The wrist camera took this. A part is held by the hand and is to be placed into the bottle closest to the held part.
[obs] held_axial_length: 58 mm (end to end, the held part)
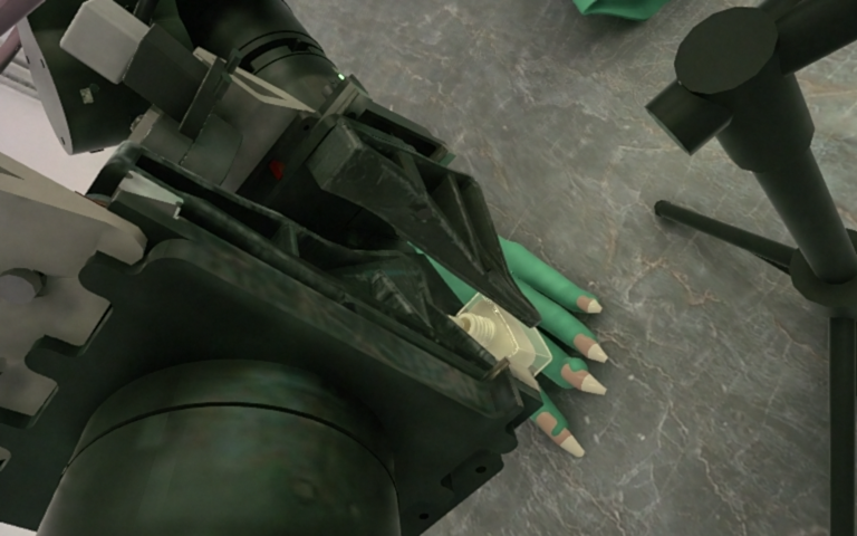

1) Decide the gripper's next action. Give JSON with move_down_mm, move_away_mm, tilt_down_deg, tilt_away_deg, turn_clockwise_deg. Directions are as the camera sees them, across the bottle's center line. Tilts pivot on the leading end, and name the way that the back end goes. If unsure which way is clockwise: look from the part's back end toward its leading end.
{"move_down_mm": -0.1, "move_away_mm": 0.3, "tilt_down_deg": 0, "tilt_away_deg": -2, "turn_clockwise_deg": 0}
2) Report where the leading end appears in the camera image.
[462, 325]
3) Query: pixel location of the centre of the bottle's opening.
[464, 325]
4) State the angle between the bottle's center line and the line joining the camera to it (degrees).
39.8°
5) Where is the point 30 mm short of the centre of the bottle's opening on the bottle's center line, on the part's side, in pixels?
[415, 307]
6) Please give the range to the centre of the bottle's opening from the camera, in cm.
24.3 cm
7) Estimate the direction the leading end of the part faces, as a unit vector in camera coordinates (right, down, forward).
[0.67, 0.30, 0.68]
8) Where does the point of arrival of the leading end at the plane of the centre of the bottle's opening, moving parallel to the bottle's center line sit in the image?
[464, 325]
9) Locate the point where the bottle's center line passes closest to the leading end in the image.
[462, 324]
